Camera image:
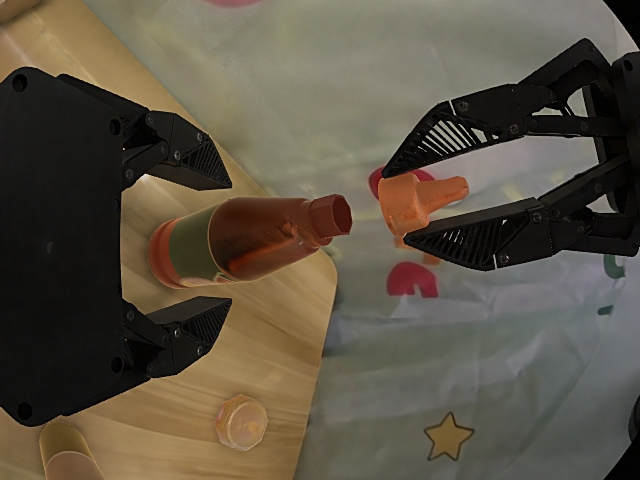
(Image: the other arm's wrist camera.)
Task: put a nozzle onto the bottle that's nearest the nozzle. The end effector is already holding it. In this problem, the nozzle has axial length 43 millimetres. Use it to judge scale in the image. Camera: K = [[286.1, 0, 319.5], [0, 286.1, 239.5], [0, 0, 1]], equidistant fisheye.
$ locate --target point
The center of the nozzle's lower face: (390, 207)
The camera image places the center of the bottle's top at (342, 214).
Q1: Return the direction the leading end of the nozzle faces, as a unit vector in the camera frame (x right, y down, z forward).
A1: [-0.82, 0.22, 0.53]
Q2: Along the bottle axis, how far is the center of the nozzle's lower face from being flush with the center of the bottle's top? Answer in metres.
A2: 0.0289 m
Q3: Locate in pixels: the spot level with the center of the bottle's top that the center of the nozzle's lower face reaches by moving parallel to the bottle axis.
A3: (343, 217)
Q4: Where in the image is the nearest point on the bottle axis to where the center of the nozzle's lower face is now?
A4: (389, 204)
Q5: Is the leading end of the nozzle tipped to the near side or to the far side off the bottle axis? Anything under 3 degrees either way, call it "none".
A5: none
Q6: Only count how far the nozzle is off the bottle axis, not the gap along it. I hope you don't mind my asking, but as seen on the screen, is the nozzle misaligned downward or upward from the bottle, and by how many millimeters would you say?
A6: Downward, 1.9 mm
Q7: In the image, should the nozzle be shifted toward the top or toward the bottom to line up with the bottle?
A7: Toward the top
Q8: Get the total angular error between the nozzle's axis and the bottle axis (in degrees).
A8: 4
